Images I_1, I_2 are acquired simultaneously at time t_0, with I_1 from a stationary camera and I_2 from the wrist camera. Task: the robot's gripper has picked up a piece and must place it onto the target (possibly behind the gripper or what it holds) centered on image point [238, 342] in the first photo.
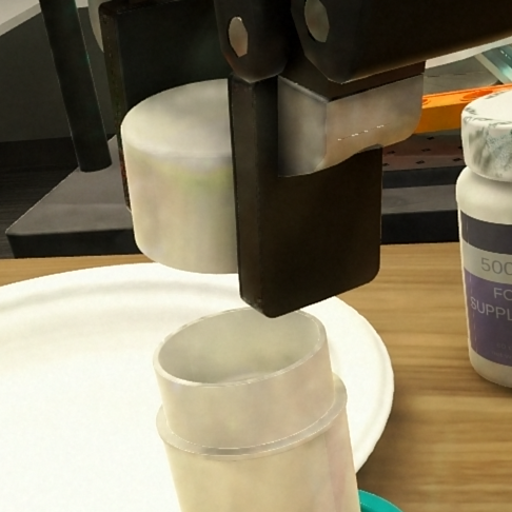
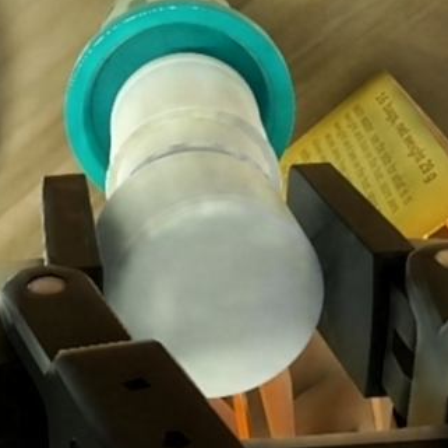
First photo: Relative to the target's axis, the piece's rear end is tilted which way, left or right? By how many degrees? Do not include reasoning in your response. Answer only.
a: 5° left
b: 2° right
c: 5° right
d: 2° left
c
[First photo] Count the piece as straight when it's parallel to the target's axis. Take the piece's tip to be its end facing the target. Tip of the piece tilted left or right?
Left
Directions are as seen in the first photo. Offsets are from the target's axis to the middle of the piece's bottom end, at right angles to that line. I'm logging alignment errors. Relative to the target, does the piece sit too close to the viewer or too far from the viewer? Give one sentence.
It sits too far from the viewer.
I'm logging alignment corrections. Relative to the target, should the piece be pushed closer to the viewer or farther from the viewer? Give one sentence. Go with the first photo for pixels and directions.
It should be pushed closer to the viewer.
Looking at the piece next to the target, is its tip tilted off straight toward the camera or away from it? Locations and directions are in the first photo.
Its tip is tilted off away from the camera.
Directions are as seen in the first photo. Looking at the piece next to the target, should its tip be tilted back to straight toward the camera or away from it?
Its tip should be tilted back toward the camera.
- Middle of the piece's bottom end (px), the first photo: x=235, y=227
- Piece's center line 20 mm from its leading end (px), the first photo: x=224, y=110
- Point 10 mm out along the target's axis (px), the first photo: x=228, y=288
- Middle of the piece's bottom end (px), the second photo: x=191, y=245
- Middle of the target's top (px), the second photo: x=197, y=217
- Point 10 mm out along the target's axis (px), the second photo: x=201, y=244
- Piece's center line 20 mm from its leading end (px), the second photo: x=217, y=306
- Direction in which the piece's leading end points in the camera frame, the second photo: [-0.07, -0.35, 0.93]
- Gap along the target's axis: 19 mm
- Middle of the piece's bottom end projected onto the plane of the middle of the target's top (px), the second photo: x=184, y=195
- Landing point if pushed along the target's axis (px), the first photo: x=253, y=328
